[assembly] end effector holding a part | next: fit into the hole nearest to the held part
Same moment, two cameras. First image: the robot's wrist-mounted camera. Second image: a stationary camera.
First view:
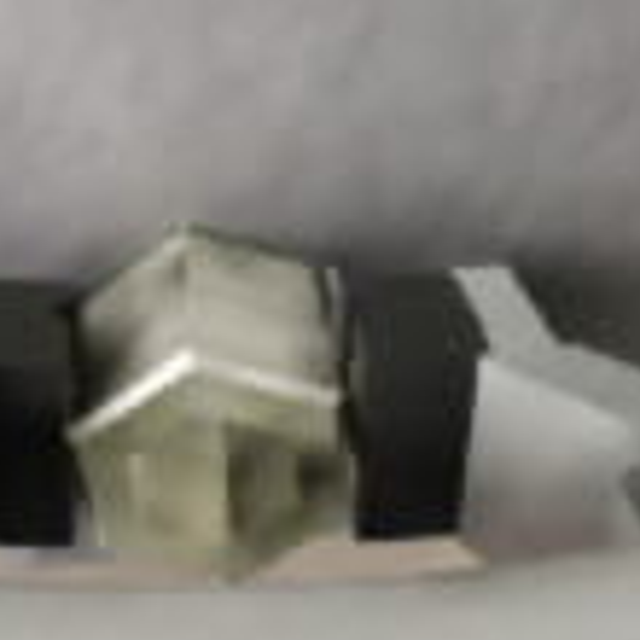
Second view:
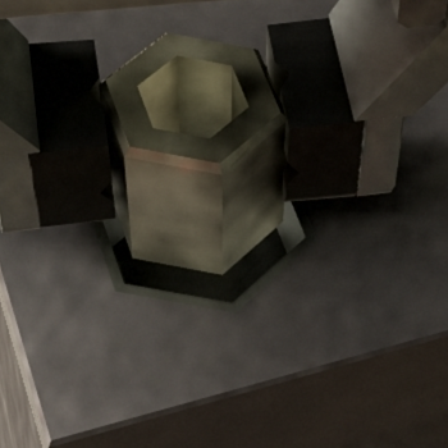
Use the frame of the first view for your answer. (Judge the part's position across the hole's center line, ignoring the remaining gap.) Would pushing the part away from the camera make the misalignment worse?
No
